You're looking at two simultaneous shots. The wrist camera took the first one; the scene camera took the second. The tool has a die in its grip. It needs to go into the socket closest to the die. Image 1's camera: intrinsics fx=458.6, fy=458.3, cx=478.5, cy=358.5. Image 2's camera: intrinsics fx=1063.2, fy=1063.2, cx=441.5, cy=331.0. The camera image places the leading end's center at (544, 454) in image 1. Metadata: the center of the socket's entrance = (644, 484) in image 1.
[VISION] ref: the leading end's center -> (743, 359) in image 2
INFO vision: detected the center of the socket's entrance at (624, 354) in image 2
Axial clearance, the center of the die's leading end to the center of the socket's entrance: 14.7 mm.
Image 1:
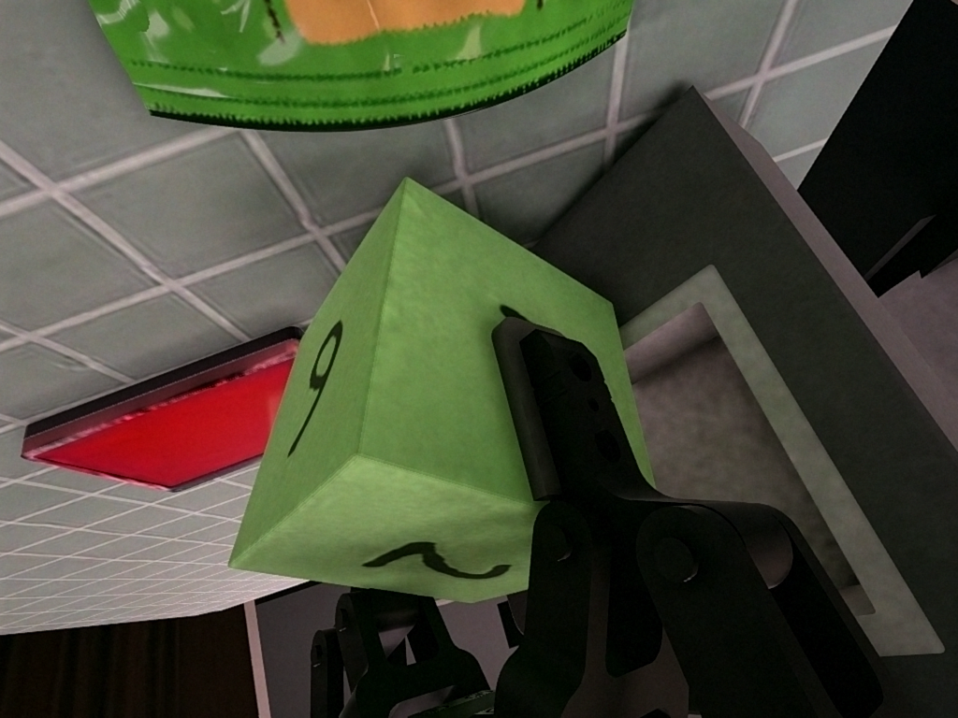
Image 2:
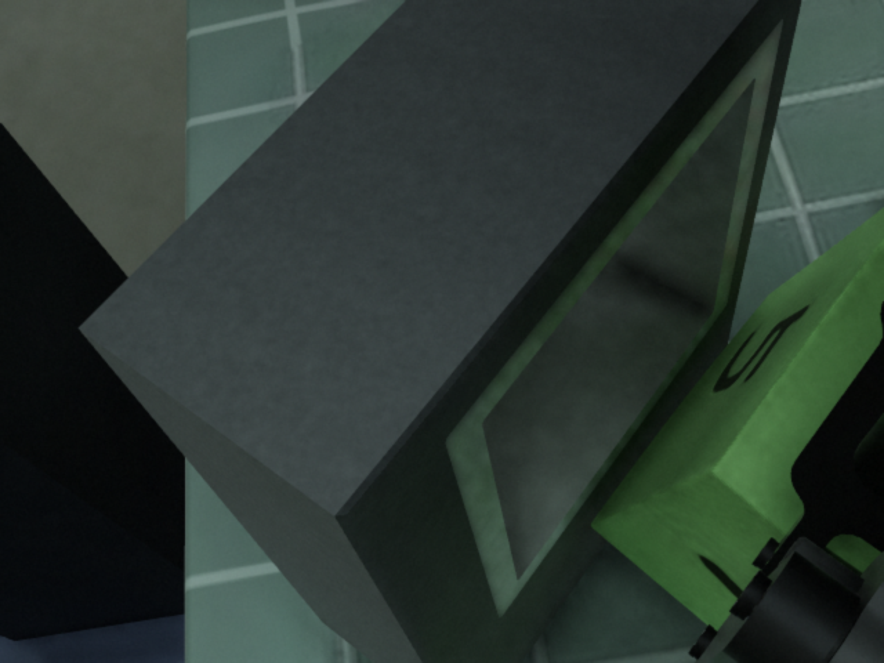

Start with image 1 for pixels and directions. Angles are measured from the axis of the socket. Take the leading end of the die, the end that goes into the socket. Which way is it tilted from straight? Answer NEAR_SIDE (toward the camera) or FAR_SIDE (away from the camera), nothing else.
NEAR_SIDE
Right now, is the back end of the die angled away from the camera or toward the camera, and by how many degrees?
Away from the camera, 2.4 degrees
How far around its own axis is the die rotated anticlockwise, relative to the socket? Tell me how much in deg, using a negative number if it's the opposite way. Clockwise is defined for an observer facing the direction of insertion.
1.4
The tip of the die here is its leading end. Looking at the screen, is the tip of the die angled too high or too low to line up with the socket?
Too low
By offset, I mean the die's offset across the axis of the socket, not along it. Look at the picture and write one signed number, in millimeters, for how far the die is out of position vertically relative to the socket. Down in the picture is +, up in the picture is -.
-11.7 mm
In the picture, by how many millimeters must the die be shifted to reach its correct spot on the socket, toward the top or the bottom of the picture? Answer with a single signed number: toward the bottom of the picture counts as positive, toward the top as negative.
+11.7 mm
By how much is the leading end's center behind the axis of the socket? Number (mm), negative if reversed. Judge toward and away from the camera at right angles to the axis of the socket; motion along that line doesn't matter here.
22.4
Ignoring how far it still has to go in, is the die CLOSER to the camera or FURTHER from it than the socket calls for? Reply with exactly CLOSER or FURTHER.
FURTHER
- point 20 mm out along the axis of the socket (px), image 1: (600, 491)
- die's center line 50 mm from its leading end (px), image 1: (397, 401)
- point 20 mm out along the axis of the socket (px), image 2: (724, 411)
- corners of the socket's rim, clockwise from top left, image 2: (756, 74), (713, 312), (516, 582), (481, 421)
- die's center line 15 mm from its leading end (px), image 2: (805, 410)
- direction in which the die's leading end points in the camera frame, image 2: [-0.76, -0.64, 0.10]
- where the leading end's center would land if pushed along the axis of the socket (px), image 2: (676, 323)
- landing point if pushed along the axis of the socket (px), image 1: (576, 451)
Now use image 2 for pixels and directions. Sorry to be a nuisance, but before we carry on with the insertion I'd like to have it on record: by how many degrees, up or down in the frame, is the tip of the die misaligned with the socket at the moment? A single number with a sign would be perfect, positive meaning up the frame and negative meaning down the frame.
+10.3°
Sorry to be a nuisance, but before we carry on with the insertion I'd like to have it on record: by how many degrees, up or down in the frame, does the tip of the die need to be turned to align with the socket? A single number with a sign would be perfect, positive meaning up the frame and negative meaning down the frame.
-10.3°
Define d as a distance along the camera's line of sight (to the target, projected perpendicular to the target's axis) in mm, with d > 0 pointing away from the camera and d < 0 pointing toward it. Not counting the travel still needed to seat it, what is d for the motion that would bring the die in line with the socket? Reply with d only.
-23.3
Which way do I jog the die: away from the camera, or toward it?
toward
